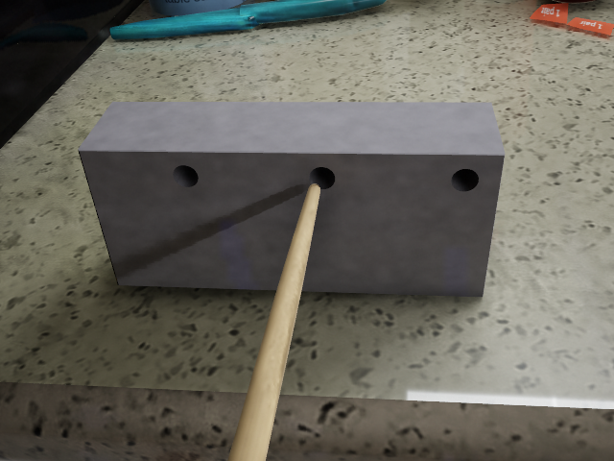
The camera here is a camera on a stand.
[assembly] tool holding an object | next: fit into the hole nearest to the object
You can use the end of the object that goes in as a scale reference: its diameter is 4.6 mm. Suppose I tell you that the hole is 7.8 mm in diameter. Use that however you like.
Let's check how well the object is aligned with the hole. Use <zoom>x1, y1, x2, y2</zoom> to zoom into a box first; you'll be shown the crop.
<zoom>280, 160, 380, 260</zoom>
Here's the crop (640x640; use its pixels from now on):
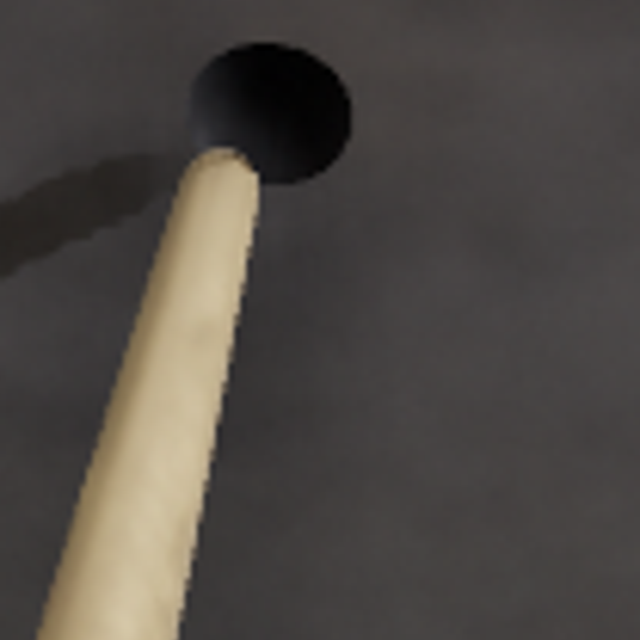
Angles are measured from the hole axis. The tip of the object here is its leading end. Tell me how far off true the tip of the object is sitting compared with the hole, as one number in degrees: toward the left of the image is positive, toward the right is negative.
-2°
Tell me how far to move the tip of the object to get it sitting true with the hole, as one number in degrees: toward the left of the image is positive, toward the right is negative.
2°
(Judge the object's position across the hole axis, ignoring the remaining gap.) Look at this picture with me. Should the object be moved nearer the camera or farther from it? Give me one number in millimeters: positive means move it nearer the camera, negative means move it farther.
+1.0 mm
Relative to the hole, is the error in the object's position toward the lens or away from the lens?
Away from the lens
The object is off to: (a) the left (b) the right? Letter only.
a
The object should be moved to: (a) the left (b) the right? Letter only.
b
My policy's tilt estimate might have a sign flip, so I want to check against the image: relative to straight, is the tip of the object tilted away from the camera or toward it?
The tip is tilted away from the camera.
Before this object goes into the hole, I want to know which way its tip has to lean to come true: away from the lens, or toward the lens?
Toward the lens
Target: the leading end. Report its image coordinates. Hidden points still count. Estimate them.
[224, 166]
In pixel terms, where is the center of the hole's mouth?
[269, 115]
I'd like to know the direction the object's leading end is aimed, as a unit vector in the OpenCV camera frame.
[0.13, -0.54, 0.83]
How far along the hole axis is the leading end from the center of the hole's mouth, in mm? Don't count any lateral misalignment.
3.3 mm
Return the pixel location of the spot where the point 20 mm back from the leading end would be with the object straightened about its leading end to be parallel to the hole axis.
[183, 428]
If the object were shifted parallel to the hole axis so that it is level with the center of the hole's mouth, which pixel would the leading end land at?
[231, 127]
